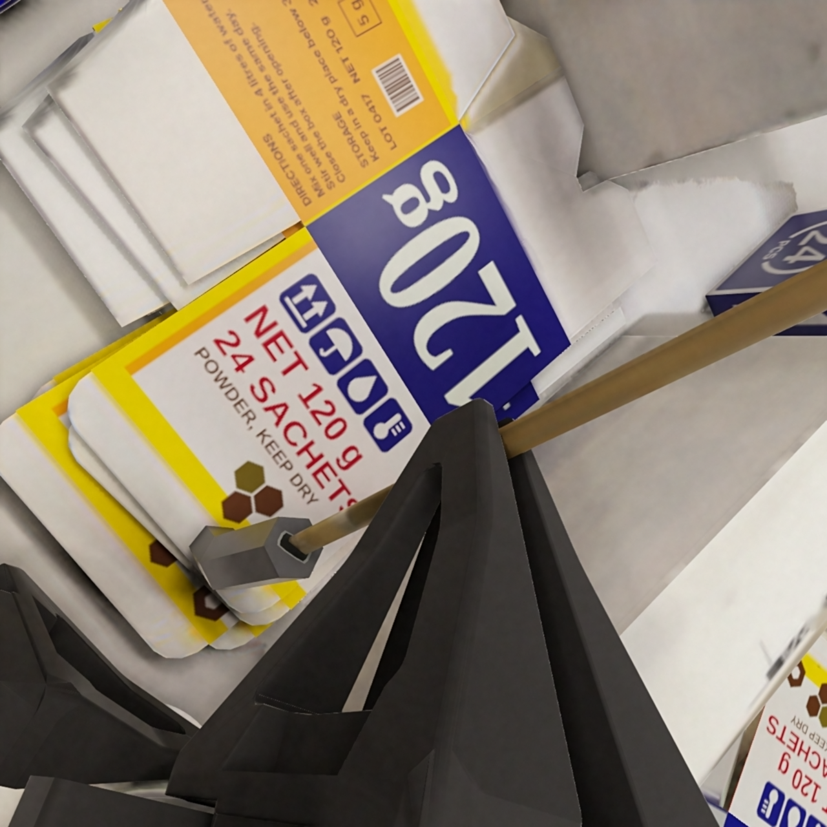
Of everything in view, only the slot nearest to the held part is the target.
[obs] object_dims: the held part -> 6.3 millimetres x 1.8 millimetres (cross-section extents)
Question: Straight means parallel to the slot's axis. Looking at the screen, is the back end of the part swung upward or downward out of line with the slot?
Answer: upward
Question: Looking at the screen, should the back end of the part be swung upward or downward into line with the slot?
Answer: downward
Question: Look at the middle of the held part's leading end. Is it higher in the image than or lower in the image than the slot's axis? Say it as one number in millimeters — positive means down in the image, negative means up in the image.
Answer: 0
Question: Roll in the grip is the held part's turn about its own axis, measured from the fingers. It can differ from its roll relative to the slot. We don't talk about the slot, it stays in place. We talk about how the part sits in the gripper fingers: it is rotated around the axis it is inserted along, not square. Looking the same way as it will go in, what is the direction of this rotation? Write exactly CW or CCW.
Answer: CW
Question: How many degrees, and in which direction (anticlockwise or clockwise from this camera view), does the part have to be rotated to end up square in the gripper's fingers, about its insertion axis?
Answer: 14°, anticlockwise
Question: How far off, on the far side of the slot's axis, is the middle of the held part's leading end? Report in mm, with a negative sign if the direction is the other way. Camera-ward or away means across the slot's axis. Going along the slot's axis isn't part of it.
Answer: +1
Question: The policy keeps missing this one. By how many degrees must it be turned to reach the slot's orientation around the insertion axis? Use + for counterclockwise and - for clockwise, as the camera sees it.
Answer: 5°
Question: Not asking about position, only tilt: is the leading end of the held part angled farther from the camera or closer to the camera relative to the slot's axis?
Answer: Closer
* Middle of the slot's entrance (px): (294, 547)
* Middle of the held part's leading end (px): (298, 545)
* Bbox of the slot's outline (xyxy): [280, 532, 309, 561]
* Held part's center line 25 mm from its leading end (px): (354, 517)
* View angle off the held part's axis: 34°
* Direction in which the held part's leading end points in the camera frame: [-0.63, 0.39, 0.67]
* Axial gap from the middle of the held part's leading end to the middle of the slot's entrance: 1 mm
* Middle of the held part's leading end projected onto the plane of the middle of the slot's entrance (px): (296, 546)
